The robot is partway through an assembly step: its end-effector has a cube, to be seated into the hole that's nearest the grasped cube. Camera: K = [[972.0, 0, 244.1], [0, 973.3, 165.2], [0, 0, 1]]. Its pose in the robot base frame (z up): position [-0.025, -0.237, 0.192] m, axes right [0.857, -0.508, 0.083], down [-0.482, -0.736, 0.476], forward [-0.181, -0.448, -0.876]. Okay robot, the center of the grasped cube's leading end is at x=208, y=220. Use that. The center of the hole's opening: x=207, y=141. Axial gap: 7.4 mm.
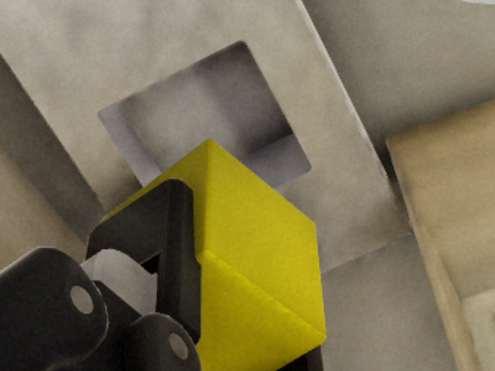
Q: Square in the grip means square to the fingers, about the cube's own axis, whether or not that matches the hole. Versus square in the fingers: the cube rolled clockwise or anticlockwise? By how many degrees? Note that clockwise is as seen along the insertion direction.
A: anticlockwise, 5°
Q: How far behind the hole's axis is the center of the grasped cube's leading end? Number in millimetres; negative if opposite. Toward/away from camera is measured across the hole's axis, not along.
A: 13
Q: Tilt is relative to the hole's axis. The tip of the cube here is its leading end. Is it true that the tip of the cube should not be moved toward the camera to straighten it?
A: Yes
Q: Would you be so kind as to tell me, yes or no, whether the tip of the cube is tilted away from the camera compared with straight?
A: No
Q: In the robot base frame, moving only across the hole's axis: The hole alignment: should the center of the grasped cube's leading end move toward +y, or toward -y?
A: +y
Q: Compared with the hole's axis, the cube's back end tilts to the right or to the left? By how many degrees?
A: left, 5°
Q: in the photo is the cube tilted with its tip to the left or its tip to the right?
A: right
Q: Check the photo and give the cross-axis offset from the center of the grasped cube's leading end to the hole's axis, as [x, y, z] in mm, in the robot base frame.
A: [7.2, 11.4, 0.0]
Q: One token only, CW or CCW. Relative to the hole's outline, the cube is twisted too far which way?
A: CCW
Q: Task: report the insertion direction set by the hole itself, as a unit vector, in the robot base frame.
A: [0.00, 0.00, -1.00]
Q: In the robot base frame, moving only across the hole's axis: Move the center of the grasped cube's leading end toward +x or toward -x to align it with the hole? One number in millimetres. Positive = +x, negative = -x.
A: 7
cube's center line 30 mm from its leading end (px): x=205, y=340
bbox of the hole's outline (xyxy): [94, 38, 313, 235]
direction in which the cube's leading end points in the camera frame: [-0.01, -0.64, 0.77]
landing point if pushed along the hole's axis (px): x=206, y=201
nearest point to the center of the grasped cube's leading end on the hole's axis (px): x=209, y=159
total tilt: 12°
